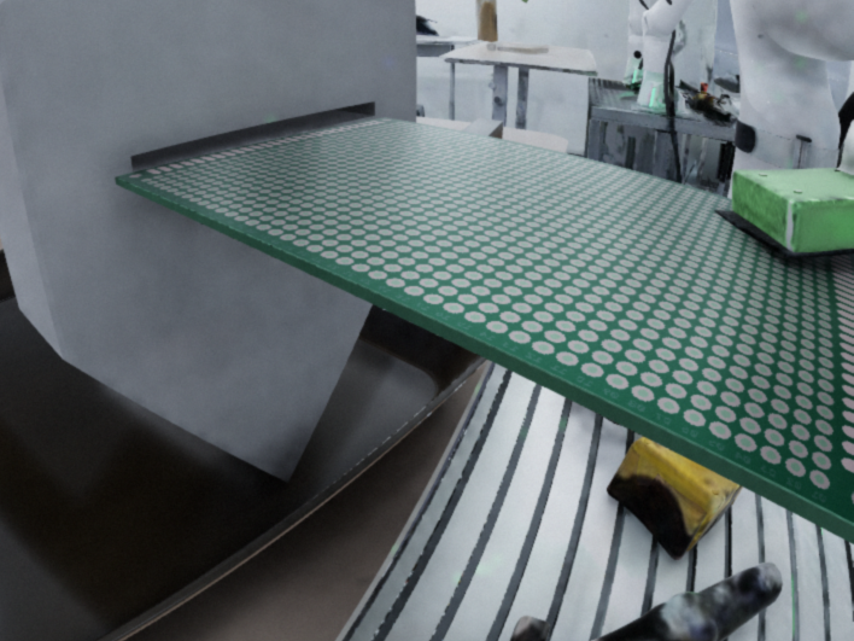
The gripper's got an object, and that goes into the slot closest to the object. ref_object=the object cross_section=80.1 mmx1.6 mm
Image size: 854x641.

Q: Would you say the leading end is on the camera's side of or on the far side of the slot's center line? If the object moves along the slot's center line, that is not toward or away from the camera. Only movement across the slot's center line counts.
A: Camera's side

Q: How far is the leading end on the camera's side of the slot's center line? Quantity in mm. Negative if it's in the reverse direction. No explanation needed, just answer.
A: 8.3

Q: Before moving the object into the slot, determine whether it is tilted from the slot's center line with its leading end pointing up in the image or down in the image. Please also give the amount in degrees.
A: 1° up

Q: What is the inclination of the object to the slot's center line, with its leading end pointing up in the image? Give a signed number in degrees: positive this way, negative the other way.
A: 1

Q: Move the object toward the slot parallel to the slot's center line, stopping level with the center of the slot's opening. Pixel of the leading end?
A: (249, 138)

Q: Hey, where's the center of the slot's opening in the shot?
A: (275, 130)

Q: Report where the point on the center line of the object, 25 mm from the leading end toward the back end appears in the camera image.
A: (352, 160)

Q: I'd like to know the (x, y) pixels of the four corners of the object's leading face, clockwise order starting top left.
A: (114, 176), (384, 117), (384, 122), (115, 184)

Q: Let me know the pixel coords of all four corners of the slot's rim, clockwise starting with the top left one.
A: (130, 156), (374, 101), (374, 115), (133, 176)

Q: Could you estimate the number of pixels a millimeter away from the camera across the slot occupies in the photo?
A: 2.9

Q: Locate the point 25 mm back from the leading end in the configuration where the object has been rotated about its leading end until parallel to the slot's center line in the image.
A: (357, 159)

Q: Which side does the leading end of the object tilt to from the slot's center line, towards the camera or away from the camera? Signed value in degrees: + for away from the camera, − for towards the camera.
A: 4

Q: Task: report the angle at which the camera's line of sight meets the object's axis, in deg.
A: 40

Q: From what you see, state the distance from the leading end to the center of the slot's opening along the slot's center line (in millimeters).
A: 8.9

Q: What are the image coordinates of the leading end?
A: (273, 142)
